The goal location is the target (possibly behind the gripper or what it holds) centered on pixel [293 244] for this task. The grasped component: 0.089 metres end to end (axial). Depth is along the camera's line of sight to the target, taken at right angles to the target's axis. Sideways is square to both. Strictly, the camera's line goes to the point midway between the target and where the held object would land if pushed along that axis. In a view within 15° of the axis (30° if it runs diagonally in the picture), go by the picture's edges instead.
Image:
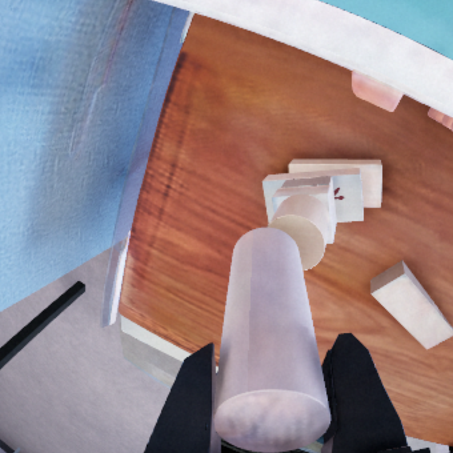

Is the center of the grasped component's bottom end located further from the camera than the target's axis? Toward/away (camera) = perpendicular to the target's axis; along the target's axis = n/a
yes
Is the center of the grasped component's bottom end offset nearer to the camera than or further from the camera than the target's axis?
further
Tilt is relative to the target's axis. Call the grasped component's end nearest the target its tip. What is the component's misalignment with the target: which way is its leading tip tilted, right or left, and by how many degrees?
Left, 14 degrees
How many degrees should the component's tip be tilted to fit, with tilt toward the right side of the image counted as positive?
14°
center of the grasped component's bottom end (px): (266, 256)
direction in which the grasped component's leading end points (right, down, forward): [-0.07, -0.33, 0.94]
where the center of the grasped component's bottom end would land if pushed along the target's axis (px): (270, 247)
